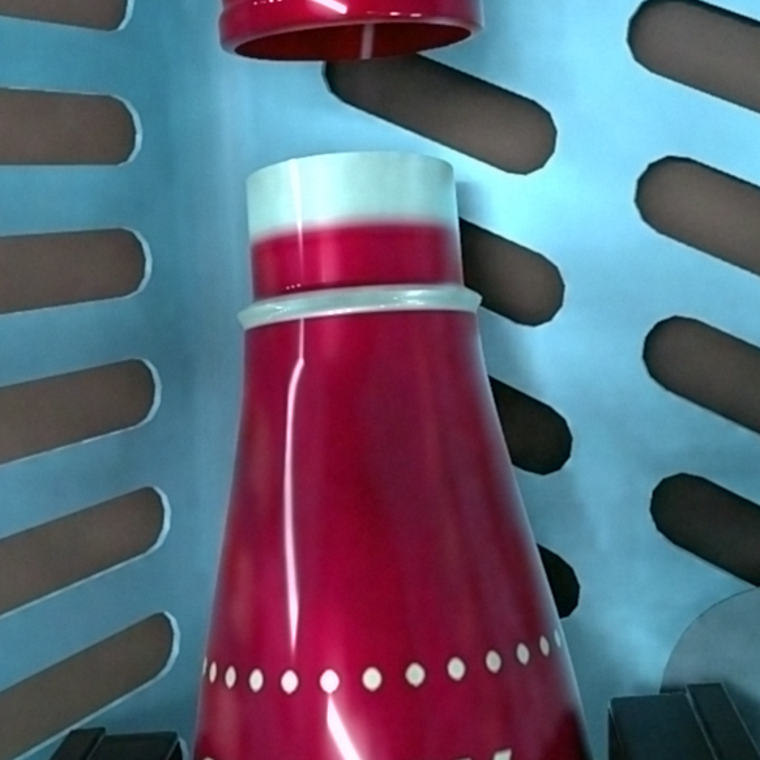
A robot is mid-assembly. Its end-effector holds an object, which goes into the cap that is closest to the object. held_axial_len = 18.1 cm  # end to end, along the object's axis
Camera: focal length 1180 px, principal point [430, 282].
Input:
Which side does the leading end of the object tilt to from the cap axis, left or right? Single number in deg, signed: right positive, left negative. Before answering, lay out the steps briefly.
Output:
Leading end at [350, 177]
50 mm back along its center line: [377, 544]
If it were straight, that would be at [380, 532]
The difference has a component of 3.7 px left
At about 7.31 px/mm, that's 3.7 / 7.31 = 0.5 mm
Its tail end leans asin(0.5 / 50) = 1° that way, so its leading end points right
So: +1
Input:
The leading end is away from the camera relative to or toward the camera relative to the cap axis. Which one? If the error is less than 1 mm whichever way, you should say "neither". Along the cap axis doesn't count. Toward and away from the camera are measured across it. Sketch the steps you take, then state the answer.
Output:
Leading end at [350, 177], cap at [353, 43]
Gap along the axis ≈ 15.9 mm
Pushed straight in, it lands at [340, 62]
Its miss has a component of 17.9 px away from the camera
Scale that way ≈ 1.08 px/mm
Offset = 17.9 / 1.08 = 16.6 mm
So: Away
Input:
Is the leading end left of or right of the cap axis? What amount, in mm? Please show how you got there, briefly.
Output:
Leading end at [350, 177], cap at [353, 43]
Gap along the axis ≈ 15.9 mm
Pushed straight in, it lands at [340, 62]
Its miss has a component of 14.5 px left
Scale that way ≈ 7.66 px/mm
Offset = 14.5 / 7.66 = 1.9 mm
So: 1.9 mm left
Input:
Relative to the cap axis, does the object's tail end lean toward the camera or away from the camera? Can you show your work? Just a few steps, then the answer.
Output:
If it were straight, the object would be seen about 88° from end-on
It's seen about 77° from end-on
Its tail end leans 88 - 77 = 11° toward the camera, so its leading end points away from the camera
So: Toward
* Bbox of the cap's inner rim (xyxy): [234, 21, 472, 61]
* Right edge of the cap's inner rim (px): [471, 34]
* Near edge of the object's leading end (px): [347, 152]
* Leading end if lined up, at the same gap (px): [364, 171]
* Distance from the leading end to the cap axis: 16.7 mm
